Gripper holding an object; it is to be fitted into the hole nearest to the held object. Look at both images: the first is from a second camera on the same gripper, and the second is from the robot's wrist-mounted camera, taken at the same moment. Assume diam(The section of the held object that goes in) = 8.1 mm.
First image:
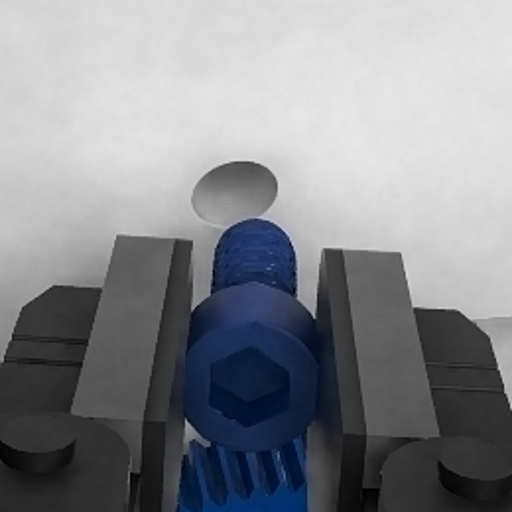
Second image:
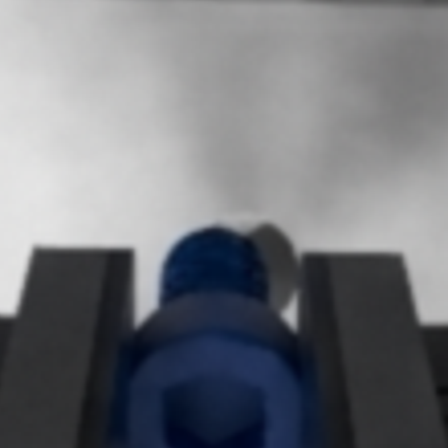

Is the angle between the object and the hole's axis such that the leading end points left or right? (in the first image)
Right
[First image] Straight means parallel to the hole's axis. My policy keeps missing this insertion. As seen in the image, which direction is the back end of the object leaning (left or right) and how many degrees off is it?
Left, 8 degrees
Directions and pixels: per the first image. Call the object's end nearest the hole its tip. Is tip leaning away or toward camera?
away
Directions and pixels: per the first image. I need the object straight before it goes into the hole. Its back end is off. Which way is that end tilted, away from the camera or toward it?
Toward the camera.
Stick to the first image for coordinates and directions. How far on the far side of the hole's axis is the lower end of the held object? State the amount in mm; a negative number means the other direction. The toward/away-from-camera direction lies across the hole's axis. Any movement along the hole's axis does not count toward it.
-0.3
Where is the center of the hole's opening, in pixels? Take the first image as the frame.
[235, 195]
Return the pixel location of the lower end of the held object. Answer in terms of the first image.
[255, 256]
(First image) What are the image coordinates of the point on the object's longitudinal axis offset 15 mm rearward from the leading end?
[252, 321]
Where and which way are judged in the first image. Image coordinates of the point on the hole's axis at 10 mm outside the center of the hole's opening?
[255, 261]
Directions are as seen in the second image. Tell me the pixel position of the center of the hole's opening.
[243, 271]
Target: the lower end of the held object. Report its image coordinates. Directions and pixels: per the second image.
[214, 275]
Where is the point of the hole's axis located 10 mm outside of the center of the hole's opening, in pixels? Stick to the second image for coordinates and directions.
[213, 270]
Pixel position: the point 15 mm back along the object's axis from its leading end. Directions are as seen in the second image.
[214, 347]
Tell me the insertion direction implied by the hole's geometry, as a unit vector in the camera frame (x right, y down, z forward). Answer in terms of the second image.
[0.27, 0.01, 0.96]
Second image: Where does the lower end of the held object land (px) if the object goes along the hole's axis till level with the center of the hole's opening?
[242, 276]
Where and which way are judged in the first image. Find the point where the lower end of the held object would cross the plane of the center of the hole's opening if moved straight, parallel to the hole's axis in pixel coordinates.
[235, 193]
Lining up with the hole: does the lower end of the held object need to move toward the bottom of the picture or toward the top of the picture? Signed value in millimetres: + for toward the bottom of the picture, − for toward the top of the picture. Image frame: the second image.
-0.3
